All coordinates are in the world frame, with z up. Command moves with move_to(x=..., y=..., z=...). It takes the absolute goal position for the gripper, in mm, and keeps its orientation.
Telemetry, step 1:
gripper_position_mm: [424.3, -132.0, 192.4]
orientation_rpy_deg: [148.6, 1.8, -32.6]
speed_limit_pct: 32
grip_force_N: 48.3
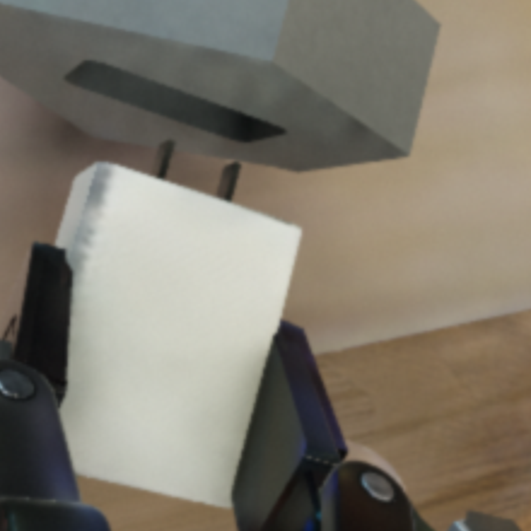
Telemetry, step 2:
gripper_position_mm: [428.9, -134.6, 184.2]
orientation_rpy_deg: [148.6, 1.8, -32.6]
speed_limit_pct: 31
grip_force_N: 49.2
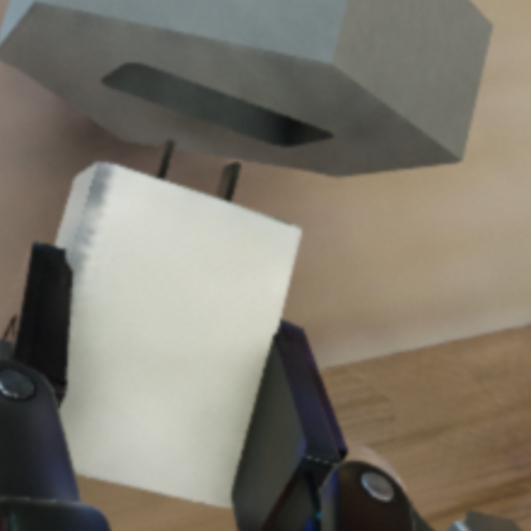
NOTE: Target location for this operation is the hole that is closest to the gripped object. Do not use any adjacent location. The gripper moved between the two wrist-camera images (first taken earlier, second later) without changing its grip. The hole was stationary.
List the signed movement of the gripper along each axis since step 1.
[4.6, -2.6, -8.2]
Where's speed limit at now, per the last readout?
31%
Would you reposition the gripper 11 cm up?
move_to(x=428.9, y=-134.6, z=294.2)
